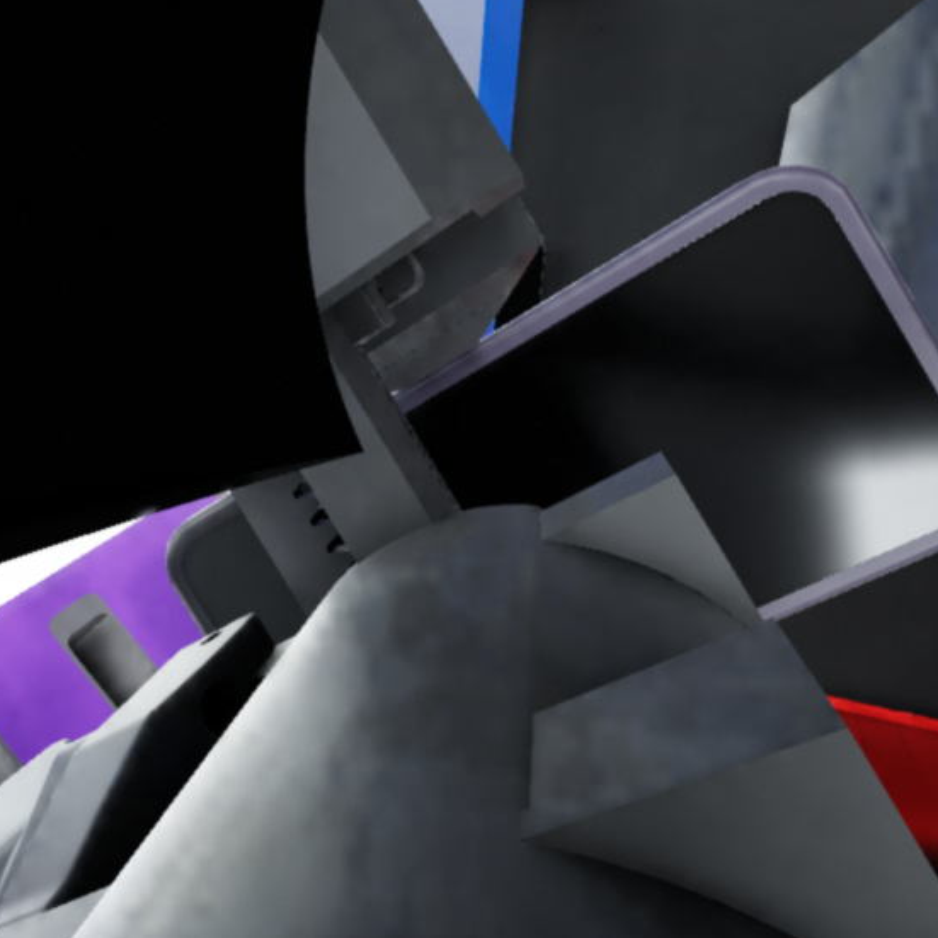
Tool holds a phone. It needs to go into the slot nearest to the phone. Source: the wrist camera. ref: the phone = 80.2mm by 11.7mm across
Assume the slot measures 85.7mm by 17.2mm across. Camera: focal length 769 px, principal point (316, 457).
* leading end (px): (237, 674)
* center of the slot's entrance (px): (184, 747)
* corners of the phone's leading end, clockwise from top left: (158, 571), (177, 557), (311, 771), (300, 797)
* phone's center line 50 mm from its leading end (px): (406, 587)
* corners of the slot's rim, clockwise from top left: (63, 640), (105, 609), (298, 847), (269, 897)
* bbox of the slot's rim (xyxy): [63, 609, 298, 897]
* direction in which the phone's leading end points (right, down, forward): [-0.82, 0.49, 0.30]
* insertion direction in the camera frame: [-0.65, 0.56, 0.52]
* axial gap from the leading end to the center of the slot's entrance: 31.2 mm
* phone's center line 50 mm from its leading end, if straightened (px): (373, 579)
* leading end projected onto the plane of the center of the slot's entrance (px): (169, 722)
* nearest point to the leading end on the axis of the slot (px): (253, 701)
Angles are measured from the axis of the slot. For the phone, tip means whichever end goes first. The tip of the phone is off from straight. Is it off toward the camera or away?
toward
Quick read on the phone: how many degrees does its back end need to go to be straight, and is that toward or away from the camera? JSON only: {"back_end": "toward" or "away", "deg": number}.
{"back_end": "toward", "deg": 15.0}
